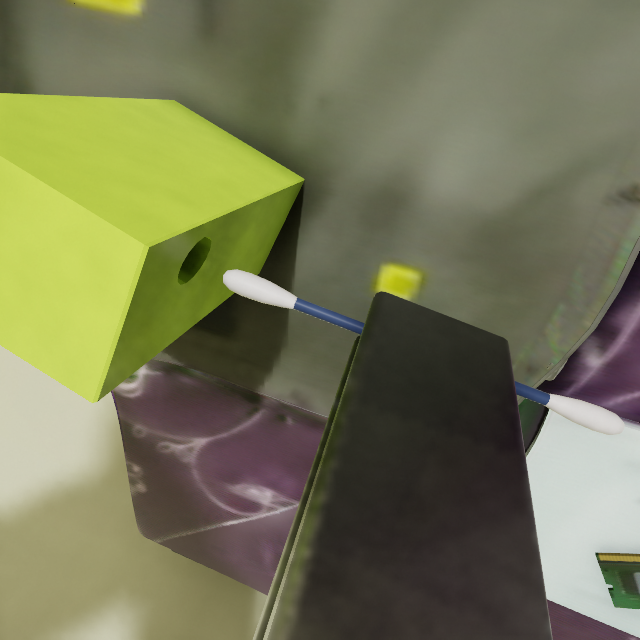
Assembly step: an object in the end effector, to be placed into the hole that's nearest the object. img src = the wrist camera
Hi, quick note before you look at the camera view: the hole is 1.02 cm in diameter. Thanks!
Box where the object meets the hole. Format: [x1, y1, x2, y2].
[170, 170, 390, 390]
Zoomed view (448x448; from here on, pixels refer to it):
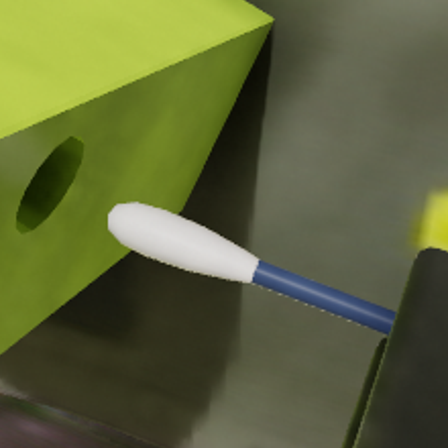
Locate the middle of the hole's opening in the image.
(50, 184)
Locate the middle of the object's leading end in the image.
(107, 214)
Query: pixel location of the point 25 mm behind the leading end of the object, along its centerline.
(355, 309)
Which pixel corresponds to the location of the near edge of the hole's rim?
(34, 174)
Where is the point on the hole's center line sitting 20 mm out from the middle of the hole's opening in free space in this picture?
(242, 302)
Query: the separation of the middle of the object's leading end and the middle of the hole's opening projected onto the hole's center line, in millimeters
4 mm
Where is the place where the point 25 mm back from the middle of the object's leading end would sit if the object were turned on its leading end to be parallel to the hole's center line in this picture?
(333, 353)
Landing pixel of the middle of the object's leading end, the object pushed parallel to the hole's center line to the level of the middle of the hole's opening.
(68, 191)
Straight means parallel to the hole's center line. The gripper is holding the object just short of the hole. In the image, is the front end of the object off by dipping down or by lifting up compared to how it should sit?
down
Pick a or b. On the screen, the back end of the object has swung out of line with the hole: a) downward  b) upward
b
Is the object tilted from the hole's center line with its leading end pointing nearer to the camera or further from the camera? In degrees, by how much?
further, 0.7 deg
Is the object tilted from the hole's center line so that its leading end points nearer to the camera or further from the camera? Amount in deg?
further, 0.7 deg
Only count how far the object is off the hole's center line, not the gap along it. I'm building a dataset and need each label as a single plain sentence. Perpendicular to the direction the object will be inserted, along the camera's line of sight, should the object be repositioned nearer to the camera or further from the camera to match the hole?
It should be repositioned nearer to the camera.
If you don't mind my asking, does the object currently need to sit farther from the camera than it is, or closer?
closer
